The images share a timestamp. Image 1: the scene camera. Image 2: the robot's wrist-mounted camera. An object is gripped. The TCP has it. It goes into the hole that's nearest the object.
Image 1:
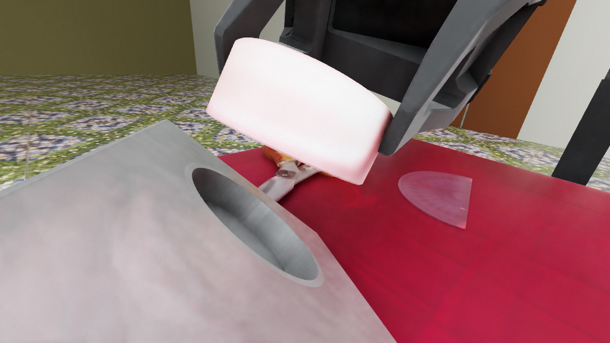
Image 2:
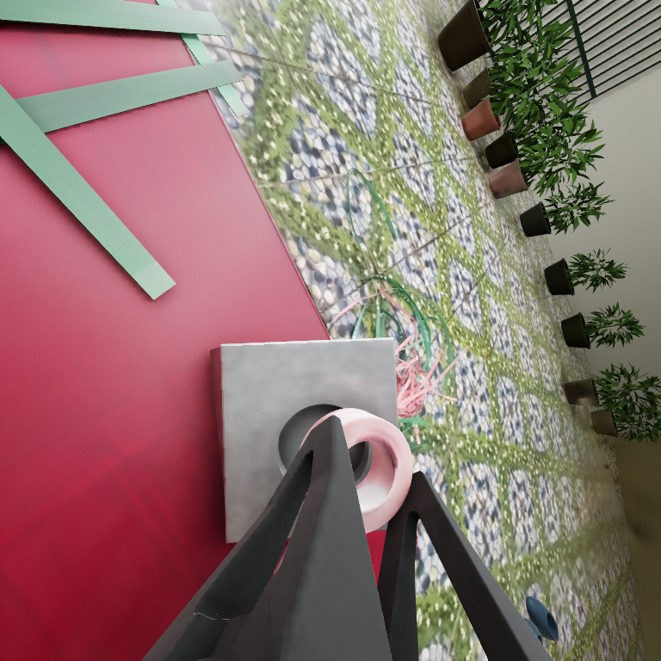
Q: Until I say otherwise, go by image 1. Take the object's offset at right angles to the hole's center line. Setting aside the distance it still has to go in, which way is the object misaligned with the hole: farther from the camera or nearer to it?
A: Nearer
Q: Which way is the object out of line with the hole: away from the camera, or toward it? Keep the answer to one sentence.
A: It is out of line toward the camera.
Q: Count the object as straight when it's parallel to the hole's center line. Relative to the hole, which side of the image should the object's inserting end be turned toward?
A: Left
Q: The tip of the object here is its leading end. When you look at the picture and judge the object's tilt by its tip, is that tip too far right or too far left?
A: The tip is too far right.
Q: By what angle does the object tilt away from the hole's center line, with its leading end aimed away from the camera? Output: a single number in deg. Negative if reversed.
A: 5
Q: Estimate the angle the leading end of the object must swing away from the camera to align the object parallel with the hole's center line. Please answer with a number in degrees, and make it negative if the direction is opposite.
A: -5
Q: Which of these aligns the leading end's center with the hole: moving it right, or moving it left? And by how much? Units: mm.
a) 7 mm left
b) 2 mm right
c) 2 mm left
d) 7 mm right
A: d
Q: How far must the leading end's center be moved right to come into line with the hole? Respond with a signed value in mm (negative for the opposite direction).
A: 7
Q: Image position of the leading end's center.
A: x=286, y=148
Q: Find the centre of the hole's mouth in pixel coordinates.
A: x=259, y=219
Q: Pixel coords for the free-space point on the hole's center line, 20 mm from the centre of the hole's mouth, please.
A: x=304, y=168
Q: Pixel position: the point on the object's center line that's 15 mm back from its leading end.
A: x=310, y=97
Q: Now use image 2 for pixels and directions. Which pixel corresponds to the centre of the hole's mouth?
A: x=323, y=450
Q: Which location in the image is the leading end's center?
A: x=345, y=459
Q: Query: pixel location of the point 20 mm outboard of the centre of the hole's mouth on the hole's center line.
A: x=325, y=466
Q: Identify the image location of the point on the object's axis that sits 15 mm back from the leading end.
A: x=361, y=472
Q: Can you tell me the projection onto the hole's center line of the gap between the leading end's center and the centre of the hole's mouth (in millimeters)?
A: 21 mm
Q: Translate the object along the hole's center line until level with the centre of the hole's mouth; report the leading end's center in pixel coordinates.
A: x=340, y=444
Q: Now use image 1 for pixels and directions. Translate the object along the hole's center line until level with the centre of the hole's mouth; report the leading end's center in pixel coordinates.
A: x=236, y=206
